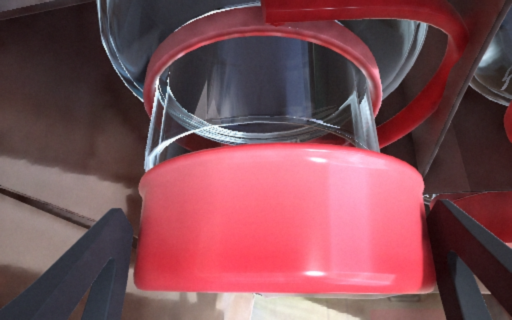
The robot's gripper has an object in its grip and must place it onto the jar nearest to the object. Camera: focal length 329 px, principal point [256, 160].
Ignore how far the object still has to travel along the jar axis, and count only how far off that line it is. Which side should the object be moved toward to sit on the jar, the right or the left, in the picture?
left
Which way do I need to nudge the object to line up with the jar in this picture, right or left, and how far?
Left, 7 mm
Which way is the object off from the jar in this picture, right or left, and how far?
Right, 7 mm
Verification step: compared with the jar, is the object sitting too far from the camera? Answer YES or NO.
NO
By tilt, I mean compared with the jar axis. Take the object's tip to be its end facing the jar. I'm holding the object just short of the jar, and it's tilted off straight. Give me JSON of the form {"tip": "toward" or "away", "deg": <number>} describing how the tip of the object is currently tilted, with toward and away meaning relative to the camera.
{"tip": "toward", "deg": 4}
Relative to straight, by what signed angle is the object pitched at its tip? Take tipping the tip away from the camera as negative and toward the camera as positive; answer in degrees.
+4°
